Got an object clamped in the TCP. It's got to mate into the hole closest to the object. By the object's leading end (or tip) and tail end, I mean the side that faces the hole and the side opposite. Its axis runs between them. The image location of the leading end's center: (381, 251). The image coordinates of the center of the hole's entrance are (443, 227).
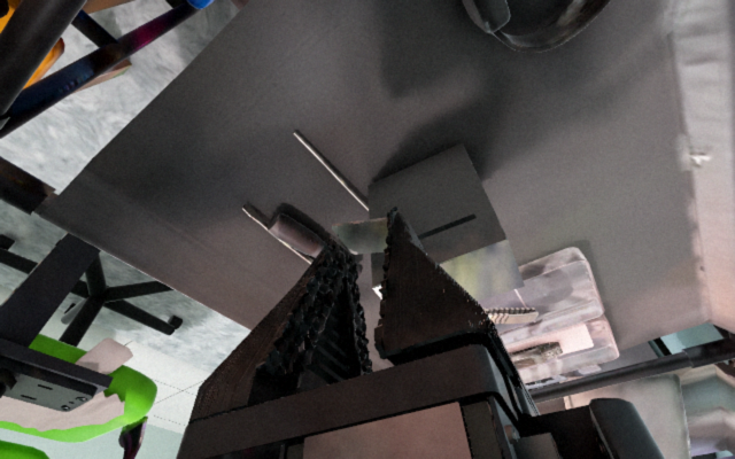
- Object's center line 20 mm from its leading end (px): (358, 221)
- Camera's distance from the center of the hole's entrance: 17.3 cm
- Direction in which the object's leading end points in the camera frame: [0.47, 0.64, 0.61]
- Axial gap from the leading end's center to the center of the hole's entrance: 19.1 mm
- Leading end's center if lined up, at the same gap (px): (429, 200)
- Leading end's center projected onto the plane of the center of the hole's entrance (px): (399, 276)

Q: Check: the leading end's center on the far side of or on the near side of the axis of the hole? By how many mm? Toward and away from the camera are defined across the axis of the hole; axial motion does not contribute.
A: Near side, 12.5 mm

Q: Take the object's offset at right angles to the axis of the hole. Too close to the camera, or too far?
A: Too close.

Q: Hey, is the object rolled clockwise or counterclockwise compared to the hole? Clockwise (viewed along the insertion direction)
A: Clockwise

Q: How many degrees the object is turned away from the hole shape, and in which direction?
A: 20° clockwise

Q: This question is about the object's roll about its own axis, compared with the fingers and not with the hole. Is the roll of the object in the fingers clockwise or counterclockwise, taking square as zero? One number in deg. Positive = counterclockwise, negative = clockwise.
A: -21
